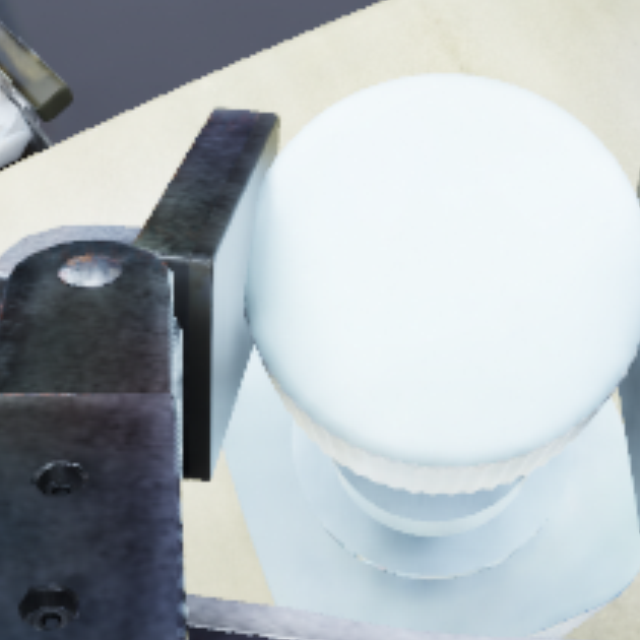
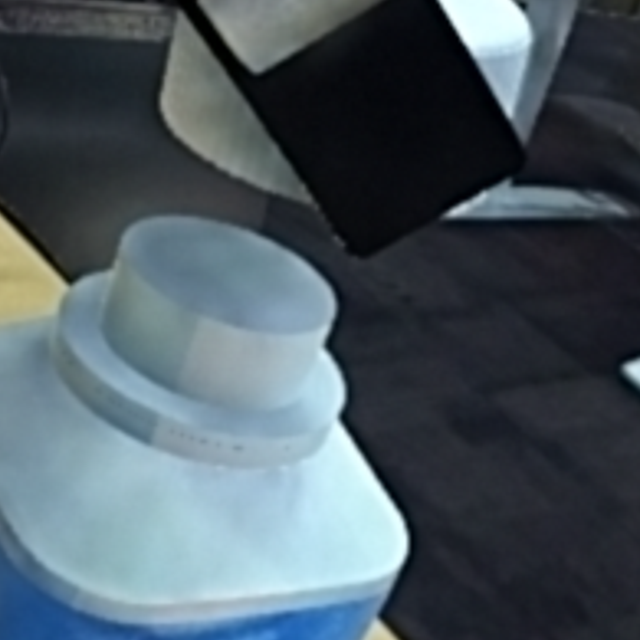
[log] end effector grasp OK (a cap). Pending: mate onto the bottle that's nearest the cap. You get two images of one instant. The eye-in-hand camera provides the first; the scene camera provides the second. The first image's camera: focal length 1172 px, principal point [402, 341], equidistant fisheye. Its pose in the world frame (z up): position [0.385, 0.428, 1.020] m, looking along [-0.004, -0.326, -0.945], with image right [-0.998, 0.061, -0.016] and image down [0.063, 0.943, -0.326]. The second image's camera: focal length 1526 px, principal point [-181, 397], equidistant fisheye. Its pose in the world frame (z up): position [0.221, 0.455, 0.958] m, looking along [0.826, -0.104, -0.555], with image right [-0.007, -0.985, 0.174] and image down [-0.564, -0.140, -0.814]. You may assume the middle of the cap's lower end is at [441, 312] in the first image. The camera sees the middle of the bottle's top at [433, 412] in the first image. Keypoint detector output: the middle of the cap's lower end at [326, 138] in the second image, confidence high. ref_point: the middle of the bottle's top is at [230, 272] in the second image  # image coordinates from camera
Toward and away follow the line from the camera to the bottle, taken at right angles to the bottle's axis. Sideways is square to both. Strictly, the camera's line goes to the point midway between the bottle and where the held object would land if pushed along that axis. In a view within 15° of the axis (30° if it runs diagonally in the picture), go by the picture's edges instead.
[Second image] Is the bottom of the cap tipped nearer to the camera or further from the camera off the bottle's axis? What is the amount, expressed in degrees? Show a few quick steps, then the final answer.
Bottom at [326, 138]
10 mm back along its center line: [345, 60]
If it were straight, that would be at [353, 61]
The difference has a component of 1.1 px nearer to the camera
At about 2.36 px/mm, that's 1.1 / 2.36 = 0.5 mm
Its tail end leans asin(0.5 / 10) = 3° that way, so its bottom points further from the camera
So: further, 3 degrees
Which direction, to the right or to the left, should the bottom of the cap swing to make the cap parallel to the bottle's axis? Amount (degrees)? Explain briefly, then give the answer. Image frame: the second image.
Bottom at [326, 138]
10 mm back along its center line: [345, 60]
If it were straight, that would be at [353, 61]
The difference has a component of 7.5 px to the left
At about 8.59 px/mm, that's 7.5 / 8.59 = 0.9 mm
Its tail end leans asin(0.9 / 10) = 5° that way, so its bottom points to the right
So: left, 5 degrees
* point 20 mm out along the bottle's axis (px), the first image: [435, 363]
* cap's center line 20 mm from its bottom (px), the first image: [448, 258]
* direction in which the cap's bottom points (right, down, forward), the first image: [0.00, 0.23, 0.97]
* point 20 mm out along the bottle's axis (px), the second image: [279, 127]
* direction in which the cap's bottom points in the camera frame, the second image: [-0.08, 0.82, 0.57]
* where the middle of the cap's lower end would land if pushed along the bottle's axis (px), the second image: [274, 284]
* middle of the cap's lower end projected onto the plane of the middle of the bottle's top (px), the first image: [439, 368]
